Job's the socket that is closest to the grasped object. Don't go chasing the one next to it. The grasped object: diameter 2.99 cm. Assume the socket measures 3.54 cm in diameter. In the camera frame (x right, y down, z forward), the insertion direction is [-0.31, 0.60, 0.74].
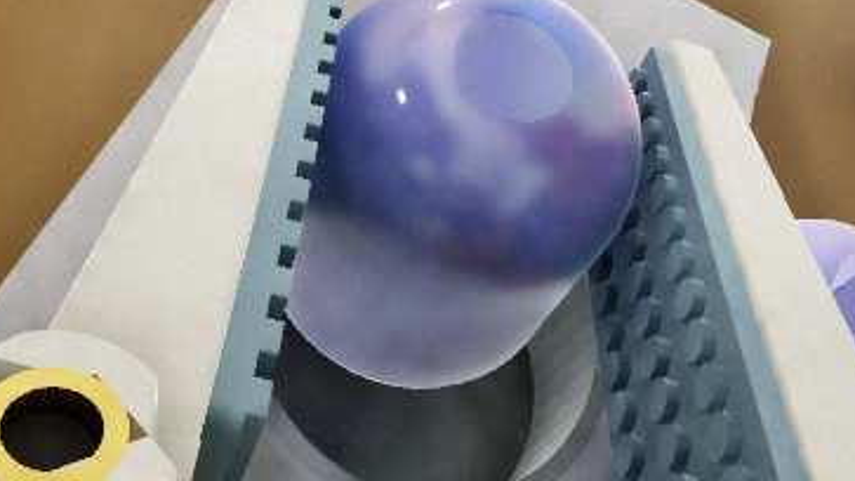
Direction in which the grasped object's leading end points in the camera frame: [-0.30, 0.61, 0.74]
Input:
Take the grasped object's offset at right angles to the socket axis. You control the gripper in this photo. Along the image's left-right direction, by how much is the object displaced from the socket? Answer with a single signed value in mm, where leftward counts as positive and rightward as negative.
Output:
+3.3 mm
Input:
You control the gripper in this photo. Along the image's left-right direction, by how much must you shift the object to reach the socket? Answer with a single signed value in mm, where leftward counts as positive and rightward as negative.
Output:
-3.3 mm
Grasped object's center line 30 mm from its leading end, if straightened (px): (509, 87)
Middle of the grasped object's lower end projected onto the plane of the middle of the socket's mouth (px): (400, 253)
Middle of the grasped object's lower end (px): (406, 244)
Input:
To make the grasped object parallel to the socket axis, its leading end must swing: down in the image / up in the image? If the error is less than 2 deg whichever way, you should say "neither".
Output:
neither
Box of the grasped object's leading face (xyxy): [258, 116, 543, 393]
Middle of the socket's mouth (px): (431, 308)
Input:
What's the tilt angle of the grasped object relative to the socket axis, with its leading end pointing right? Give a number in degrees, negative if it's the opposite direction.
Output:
1
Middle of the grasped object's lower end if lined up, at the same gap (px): (437, 299)
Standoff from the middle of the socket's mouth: 2.1 mm
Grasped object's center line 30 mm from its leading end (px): (504, 82)
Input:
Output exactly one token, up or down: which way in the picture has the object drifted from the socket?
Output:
up
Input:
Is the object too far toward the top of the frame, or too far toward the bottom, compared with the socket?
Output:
Too far toward the top
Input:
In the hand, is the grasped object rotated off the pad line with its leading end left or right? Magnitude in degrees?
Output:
Right, 1 deg
